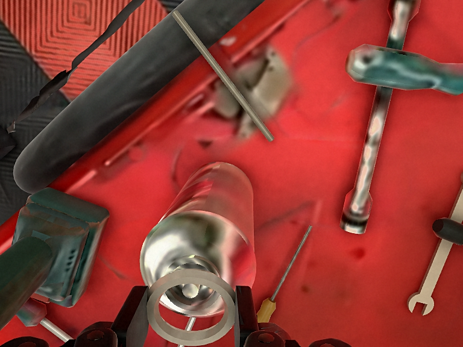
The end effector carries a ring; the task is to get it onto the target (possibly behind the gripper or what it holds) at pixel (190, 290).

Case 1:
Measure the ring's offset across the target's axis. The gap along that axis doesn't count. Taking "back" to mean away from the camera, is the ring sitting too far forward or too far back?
too far forward

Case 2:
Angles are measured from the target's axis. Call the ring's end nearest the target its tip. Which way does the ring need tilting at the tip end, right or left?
Right

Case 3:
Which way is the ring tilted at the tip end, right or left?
Left

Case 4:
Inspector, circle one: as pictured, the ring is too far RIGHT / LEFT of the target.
Right

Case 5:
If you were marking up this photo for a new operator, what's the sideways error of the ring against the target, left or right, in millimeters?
Right, 2.6 mm

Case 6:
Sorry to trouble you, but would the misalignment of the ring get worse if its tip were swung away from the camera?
No

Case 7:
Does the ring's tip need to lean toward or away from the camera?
It needs to lean away from the camera.

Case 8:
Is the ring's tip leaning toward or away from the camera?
It's leaning toward the camera.
